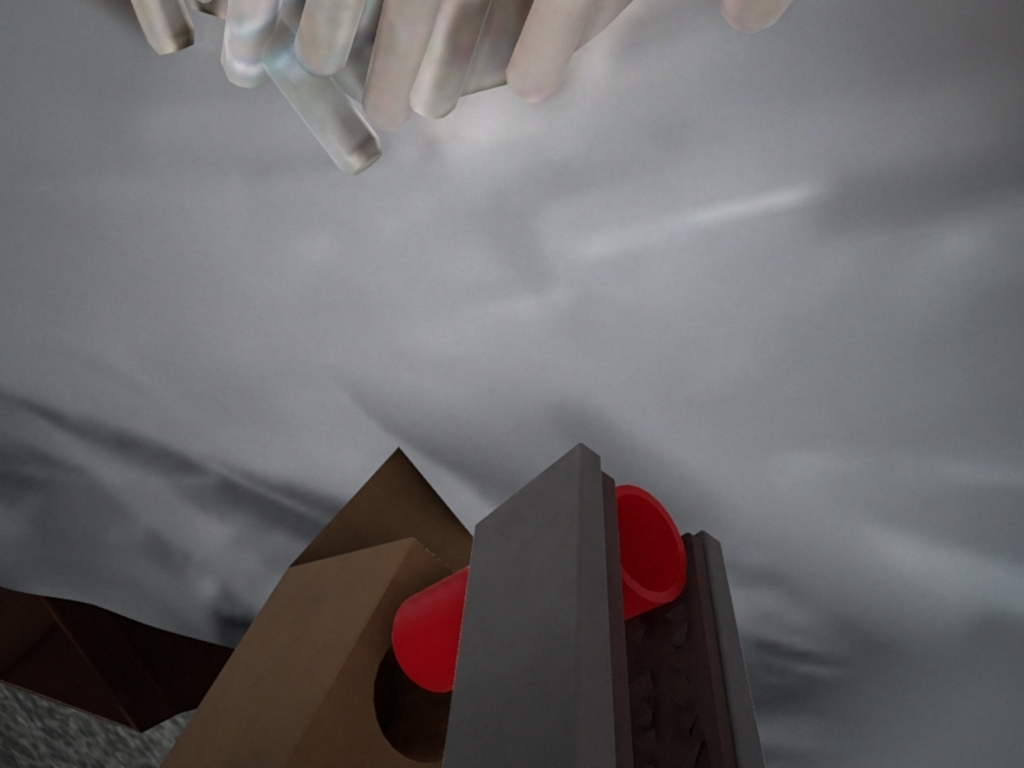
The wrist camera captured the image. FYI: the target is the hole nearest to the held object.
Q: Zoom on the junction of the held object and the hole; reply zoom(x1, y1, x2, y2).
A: zoom(170, 238, 700, 768)
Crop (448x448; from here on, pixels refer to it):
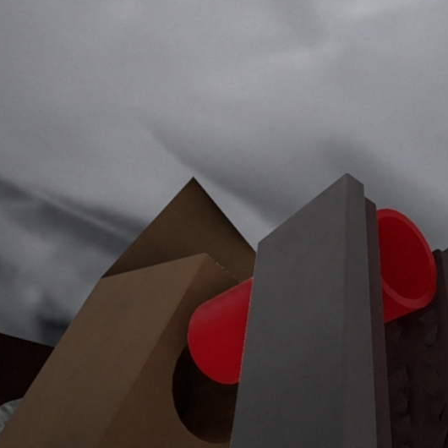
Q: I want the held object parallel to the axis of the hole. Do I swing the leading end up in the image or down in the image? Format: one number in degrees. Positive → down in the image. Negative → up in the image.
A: -13
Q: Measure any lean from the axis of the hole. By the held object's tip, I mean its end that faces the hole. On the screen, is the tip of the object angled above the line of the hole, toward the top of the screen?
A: No
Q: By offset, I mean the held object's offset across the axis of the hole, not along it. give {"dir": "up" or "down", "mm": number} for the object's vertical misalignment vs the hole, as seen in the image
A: {"dir": "up", "mm": 7.3}
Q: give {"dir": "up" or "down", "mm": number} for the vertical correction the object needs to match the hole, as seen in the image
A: {"dir": "down", "mm": 7.3}
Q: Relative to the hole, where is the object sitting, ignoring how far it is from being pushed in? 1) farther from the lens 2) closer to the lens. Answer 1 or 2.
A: 2
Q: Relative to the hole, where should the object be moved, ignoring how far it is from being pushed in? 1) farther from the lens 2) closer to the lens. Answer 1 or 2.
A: 1
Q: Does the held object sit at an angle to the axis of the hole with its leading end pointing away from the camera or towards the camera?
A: Towards
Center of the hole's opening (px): x=220, y=385
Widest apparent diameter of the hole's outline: 115 px
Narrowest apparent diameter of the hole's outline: 93 px
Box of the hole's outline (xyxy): [171, 328, 265, 443]
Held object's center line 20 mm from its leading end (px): x=293, y=307
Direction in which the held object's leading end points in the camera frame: [-0.65, 0.44, 0.62]
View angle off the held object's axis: 41°
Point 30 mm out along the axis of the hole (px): x=325, y=381
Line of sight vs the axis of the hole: 33°
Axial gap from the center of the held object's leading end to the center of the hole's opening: 4.6 mm
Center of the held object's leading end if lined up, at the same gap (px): x=234, y=384
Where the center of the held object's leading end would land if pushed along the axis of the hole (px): x=205, y=344
